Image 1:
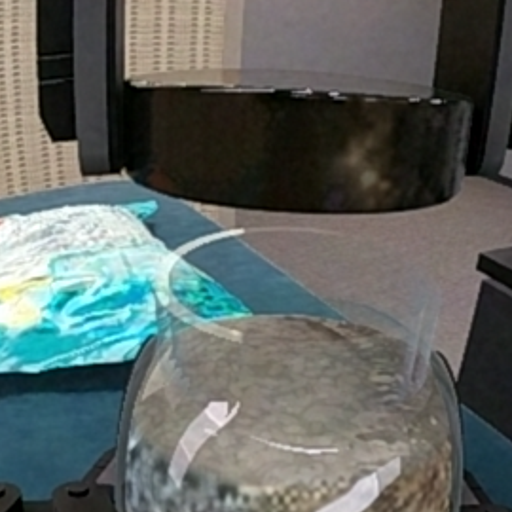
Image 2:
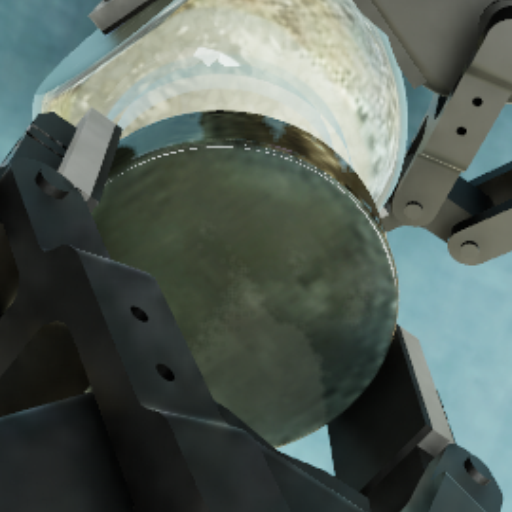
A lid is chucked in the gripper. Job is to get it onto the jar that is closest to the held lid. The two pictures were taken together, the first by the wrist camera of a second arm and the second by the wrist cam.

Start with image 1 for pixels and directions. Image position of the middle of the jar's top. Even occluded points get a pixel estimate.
[298, 273]
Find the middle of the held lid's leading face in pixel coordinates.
[293, 164]
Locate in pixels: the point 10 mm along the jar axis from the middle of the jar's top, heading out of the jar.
[301, 228]
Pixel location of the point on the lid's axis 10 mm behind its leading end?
[297, 114]
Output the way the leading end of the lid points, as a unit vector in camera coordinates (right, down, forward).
[-0.06, 0.85, 0.52]
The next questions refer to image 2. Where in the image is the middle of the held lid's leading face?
[221, 267]
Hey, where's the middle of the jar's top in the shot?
[221, 208]
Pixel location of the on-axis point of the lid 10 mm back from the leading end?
[221, 291]
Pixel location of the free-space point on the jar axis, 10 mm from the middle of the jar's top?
[220, 227]
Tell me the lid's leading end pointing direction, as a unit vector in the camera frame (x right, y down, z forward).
[-0.06, -0.37, 0.93]
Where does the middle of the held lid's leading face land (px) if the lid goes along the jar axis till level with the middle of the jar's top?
[222, 220]
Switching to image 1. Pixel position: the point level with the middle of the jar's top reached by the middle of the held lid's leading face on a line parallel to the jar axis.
[287, 270]
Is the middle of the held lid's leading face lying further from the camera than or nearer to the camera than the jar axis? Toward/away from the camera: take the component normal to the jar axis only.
Further
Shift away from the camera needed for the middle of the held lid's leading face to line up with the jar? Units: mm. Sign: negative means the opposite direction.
-1.5
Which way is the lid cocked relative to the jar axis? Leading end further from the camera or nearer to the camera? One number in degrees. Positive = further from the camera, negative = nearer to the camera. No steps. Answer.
0
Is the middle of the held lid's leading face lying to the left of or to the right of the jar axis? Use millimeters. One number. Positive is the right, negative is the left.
-2.4
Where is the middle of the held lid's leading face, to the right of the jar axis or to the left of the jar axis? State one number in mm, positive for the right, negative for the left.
-2.4
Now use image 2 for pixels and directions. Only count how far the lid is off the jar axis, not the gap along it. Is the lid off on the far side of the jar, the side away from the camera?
Yes
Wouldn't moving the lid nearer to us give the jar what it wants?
Yes
